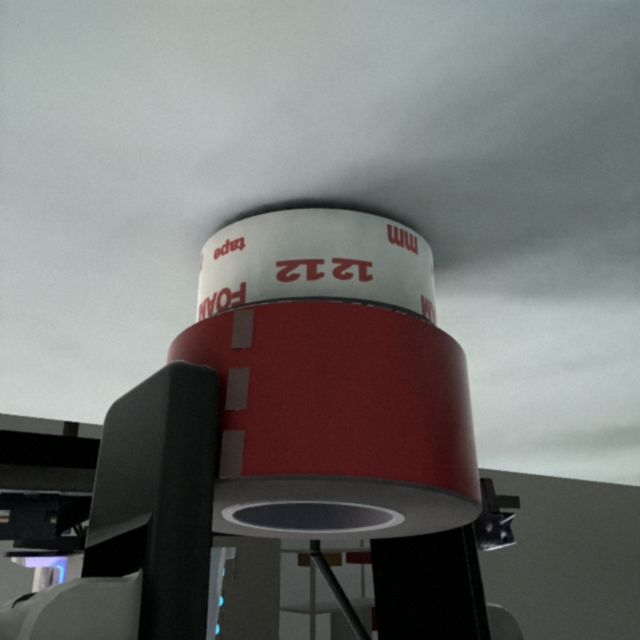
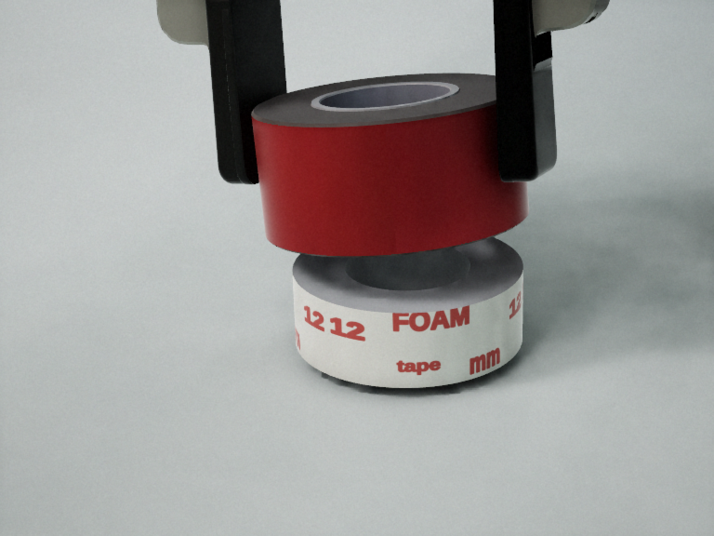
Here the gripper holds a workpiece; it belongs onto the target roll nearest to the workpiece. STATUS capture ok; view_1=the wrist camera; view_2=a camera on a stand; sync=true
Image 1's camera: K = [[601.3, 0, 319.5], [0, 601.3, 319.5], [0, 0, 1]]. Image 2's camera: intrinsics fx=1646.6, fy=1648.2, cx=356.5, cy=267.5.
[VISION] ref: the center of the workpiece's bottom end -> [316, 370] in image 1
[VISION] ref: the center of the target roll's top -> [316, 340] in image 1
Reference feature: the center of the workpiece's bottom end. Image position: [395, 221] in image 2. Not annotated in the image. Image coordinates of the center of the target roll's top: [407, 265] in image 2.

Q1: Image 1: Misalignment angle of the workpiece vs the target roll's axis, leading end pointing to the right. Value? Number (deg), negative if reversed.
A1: 1.2
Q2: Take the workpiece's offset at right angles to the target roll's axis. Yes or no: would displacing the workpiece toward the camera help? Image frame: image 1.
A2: No
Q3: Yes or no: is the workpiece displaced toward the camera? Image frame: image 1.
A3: Yes
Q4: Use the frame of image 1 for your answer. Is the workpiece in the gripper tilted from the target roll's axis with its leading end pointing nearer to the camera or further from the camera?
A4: further
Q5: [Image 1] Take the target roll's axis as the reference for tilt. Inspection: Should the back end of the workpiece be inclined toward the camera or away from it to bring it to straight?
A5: The back end should be inclined 8.4° away from the camera.
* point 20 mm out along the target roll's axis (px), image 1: [316, 445]
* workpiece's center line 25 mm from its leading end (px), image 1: [312, 514]
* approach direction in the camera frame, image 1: [0.00, -0.94, 0.33]
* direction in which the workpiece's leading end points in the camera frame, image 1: [0.02, -0.89, 0.46]
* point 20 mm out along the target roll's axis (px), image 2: [405, 170]
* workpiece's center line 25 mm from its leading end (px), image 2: [384, 98]
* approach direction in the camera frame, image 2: [0.03, 0.92, 0.39]
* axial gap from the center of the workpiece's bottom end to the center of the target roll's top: 7 mm
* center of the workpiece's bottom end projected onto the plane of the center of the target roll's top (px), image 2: [396, 256]
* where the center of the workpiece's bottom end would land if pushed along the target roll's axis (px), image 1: [316, 331]
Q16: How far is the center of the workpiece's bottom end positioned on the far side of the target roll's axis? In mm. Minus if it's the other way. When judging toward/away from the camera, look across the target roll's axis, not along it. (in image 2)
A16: 5
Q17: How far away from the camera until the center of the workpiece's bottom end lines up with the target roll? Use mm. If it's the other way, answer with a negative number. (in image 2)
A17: -5
